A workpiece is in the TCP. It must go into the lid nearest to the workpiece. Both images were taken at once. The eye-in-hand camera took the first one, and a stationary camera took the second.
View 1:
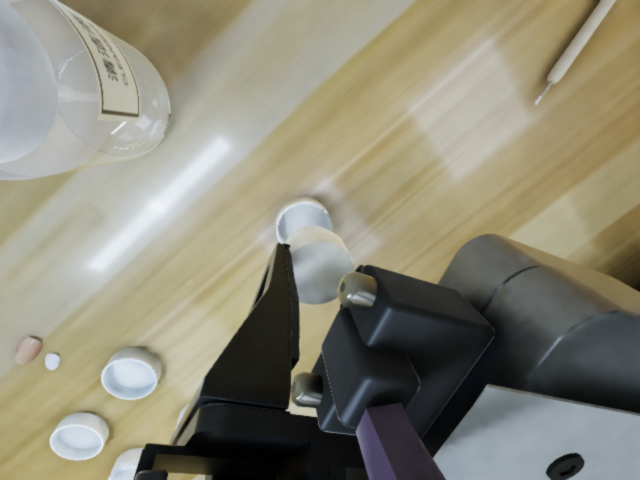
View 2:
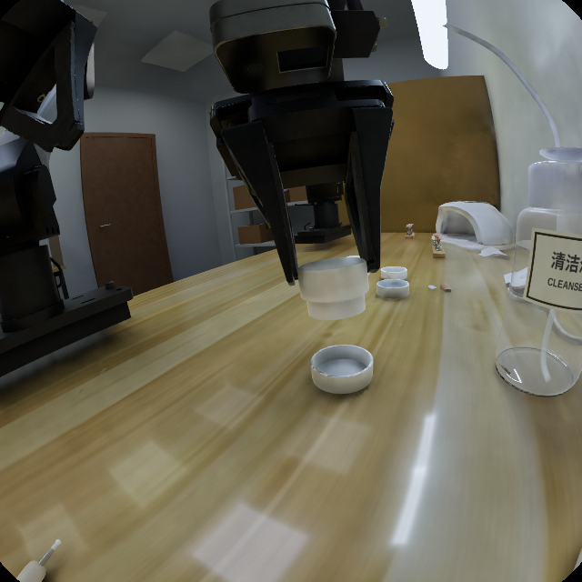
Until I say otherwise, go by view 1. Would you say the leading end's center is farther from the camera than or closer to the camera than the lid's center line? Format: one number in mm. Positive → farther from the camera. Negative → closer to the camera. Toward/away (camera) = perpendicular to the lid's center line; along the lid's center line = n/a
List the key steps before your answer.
View 1: leading end at (310, 251), lid at (304, 229)
View 2: leading end at (336, 310), lid at (342, 359)
Let g be the gap along the axis, d the offset away from view 1's camera, and s the offset to the right in view 1
s ≈ -0.2 mm
In view 1 it looks 11.8 mm out along the axis: 0.34 g + 0.94 d = 11.8
In view 2 it looks 24.7 mm out along the axis: 0.85 g + 0.38 d - 0.36 s = 24.7
Solving: g = 27.9 mm, d = 2.5 mm
Answer: 2.5
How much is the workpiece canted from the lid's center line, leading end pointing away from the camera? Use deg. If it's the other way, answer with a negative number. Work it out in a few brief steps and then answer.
Leading end at (310, 251)
20 mm back along its center line: (317, 270)
If it were straight, that would be at (315, 267)
The difference has a component of 3.1 px farther from the camera
At about 1.93 px/mm, that's 3.1 / 1.93 = 1.6 mm
Its rear end leans asin(1.6 / 20) = 5° that way, so its leading end points closer to the camera
Answer: -5
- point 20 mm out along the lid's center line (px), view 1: (308, 241)
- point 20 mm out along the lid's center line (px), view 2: (340, 325)
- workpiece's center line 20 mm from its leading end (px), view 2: (332, 270)
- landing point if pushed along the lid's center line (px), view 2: (338, 357)
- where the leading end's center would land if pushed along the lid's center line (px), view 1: (305, 233)
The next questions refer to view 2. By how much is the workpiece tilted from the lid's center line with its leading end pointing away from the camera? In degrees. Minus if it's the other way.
-3
